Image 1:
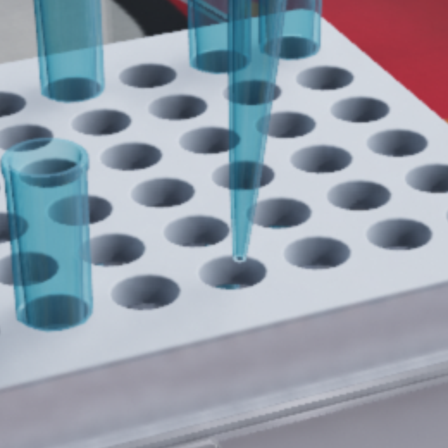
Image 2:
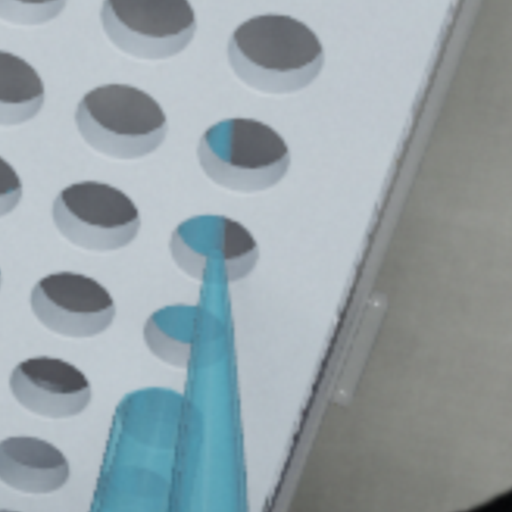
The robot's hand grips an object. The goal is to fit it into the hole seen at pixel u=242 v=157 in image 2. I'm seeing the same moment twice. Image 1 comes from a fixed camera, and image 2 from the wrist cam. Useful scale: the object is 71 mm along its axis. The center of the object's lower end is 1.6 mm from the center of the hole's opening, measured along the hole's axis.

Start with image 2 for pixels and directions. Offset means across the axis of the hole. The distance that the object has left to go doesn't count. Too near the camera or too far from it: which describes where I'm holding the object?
Too far from it.

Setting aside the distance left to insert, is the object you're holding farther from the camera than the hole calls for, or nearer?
Farther

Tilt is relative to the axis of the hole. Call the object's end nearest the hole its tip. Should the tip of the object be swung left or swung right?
It should be swung right.

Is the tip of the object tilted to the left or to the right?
The tip is tilted to the left.
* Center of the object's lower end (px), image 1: (239, 258)
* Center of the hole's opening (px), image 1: (316, 252)
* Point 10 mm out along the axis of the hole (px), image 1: (316, 174)
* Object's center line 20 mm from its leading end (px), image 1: (249, 105)
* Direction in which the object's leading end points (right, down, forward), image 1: [-0.07, 0.83, 0.55]
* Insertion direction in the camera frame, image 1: [0.00, 0.88, 0.48]
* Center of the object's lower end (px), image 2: (215, 255)
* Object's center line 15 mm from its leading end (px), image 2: (212, 372)
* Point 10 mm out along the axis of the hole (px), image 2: (227, 230)
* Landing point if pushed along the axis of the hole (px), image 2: (218, 244)
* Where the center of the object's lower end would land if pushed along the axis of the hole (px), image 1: (239, 270)

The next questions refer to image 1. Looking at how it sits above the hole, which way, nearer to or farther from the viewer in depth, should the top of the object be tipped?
Away from the viewer
